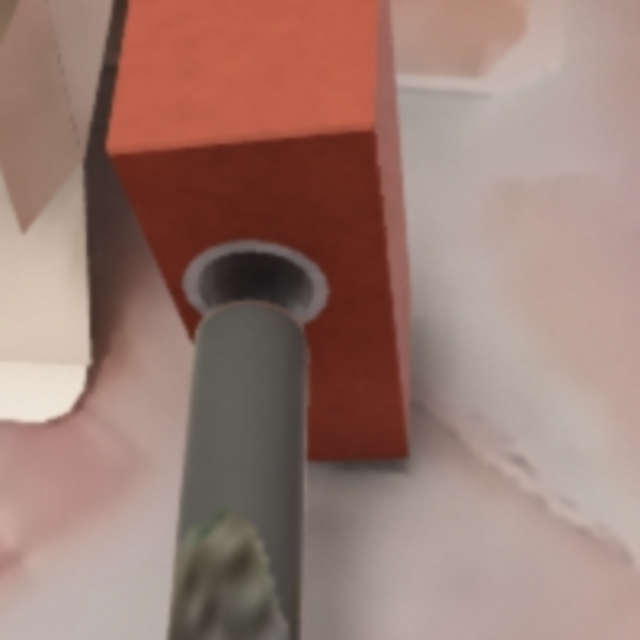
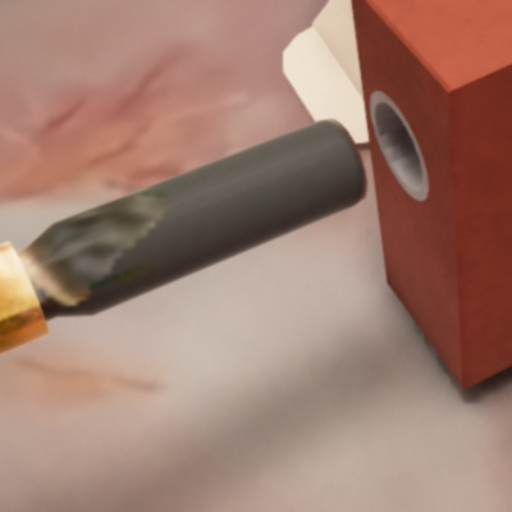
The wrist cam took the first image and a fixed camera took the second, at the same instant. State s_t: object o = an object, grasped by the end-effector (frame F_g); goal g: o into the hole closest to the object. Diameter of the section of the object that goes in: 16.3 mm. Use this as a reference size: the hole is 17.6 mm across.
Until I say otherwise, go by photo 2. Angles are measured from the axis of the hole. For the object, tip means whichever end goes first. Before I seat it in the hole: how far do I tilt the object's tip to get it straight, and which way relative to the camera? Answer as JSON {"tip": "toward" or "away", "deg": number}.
{"tip": "toward", "deg": 6.6}

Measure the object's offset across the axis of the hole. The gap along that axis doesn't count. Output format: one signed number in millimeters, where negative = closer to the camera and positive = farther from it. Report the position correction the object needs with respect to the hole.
3

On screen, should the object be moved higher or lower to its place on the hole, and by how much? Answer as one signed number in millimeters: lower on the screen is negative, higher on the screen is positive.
-2 mm

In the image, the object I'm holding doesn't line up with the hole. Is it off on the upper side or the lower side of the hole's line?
upper

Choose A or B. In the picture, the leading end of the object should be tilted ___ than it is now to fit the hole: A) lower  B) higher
B

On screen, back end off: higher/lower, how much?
Higher, 2.3°
